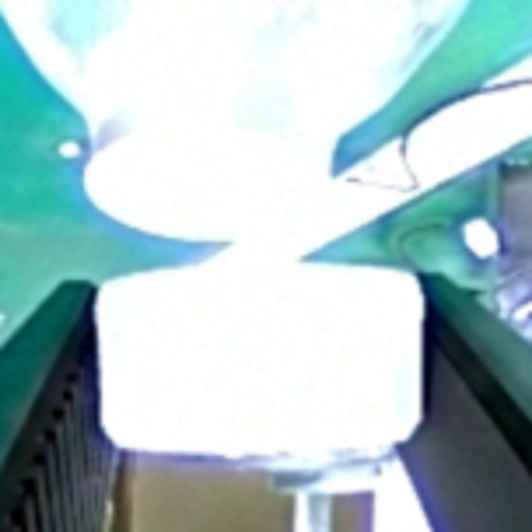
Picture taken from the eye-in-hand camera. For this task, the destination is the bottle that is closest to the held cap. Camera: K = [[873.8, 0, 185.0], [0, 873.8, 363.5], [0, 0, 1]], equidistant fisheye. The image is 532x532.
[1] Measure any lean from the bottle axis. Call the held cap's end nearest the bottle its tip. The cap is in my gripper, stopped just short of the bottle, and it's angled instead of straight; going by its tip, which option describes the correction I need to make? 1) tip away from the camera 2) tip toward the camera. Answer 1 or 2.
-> 1
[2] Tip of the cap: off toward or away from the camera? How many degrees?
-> Toward, 14°
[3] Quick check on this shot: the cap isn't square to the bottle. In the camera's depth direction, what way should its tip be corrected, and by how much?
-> Away from the camera, 14°
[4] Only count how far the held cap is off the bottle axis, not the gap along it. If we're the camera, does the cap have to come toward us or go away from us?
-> away from us
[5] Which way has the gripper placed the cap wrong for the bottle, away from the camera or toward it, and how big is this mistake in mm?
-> Toward the camera, 6 mm.
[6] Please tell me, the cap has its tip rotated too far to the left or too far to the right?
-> Too far to the left.
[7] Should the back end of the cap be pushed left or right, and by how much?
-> Left, 4°
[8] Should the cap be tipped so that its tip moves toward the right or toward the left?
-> Its tip should move toward the right.
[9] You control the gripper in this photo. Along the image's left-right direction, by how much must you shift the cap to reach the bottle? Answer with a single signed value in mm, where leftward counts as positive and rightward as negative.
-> +6 mm
